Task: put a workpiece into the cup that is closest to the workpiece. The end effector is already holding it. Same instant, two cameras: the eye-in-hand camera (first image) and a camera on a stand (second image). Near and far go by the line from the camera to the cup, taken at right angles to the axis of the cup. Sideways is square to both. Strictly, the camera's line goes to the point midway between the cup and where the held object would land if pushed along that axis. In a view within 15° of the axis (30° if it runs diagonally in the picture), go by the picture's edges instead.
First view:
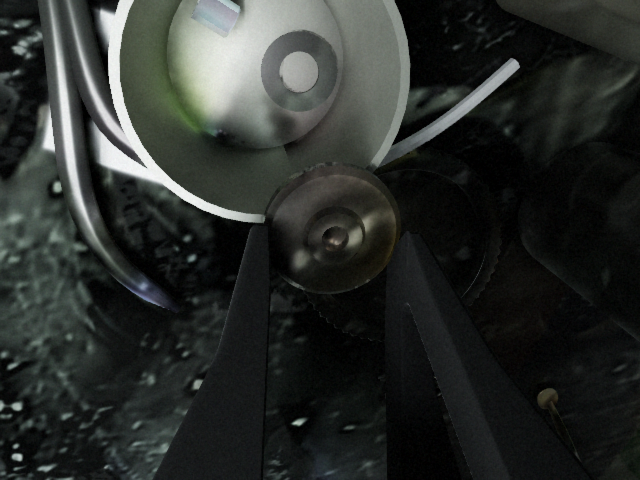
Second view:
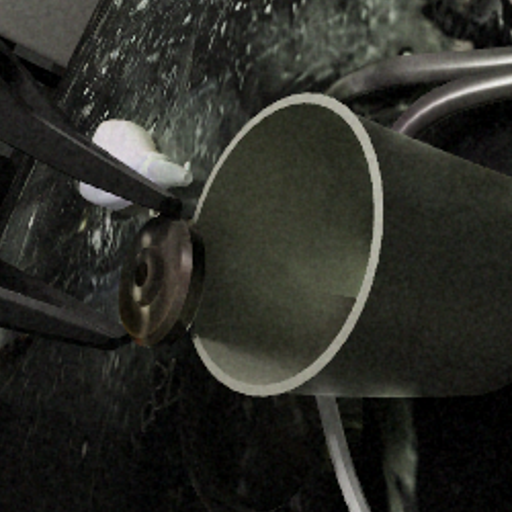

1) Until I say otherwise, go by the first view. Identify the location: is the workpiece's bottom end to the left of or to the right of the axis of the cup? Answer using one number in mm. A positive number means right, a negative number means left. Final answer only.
1
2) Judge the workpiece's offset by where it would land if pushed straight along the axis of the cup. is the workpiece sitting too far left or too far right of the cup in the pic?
too far right
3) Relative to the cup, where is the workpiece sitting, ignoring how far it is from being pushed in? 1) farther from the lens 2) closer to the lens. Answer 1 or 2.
1
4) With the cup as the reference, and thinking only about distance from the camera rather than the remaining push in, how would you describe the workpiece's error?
Further from the camera than the target
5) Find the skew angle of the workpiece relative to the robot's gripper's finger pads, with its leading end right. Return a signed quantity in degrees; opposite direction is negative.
0.1
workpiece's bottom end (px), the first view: x=330, y=226
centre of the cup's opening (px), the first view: x=265, y=84
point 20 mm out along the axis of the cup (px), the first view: x=271, y=99
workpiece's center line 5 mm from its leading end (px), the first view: x=333, y=235
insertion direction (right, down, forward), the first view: [-0.14, -0.40, 0.91]
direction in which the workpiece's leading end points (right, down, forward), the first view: [-0.14, -0.41, 0.90]
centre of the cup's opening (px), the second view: x=268, y=240
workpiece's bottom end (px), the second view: x=171, y=282
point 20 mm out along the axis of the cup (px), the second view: x=173, y=211
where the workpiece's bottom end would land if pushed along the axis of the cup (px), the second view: x=173, y=283
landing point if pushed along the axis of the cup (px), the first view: x=329, y=225
